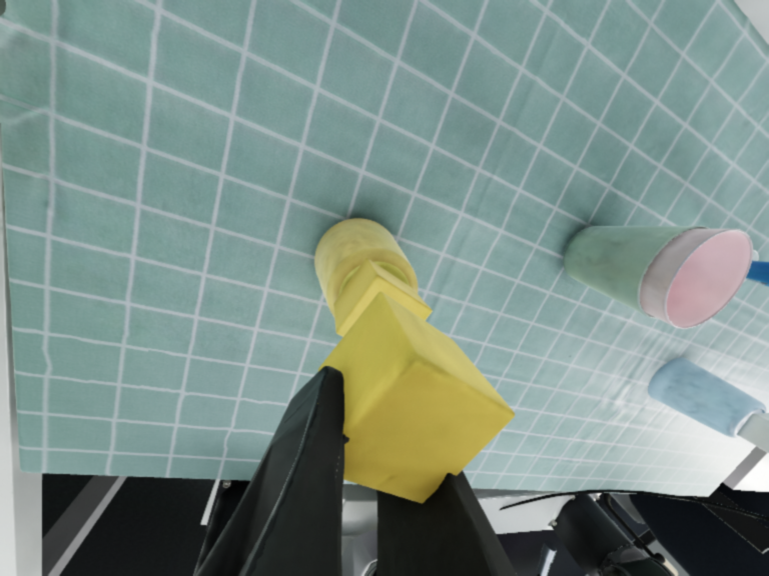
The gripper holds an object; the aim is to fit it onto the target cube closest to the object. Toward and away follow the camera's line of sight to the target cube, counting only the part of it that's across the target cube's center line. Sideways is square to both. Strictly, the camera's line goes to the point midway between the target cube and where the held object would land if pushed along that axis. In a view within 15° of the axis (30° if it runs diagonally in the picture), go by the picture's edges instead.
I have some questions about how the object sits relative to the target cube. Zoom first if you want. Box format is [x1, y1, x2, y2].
[200, 120, 550, 470]
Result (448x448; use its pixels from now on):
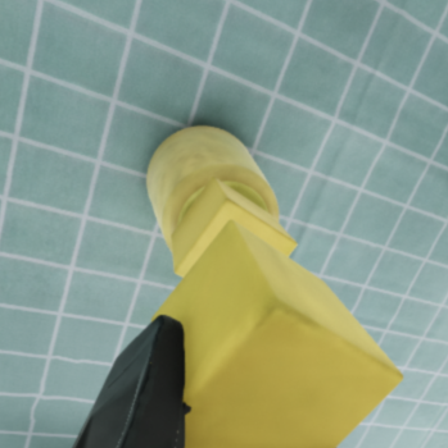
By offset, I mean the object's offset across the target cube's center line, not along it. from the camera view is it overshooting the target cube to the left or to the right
to the left
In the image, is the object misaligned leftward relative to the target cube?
Yes
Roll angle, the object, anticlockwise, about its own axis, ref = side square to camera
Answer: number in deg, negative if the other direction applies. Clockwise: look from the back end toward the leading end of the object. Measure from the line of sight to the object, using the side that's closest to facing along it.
34
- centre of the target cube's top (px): (237, 258)
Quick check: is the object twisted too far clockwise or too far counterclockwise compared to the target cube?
clockwise
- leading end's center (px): (240, 299)
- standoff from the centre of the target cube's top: 34.2 mm
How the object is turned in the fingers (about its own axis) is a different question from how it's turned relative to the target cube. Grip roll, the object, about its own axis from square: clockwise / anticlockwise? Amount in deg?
1° clockwise
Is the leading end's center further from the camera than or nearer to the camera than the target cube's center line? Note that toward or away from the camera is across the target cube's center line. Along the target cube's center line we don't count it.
nearer
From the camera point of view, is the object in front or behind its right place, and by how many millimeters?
In front, 7.9 mm
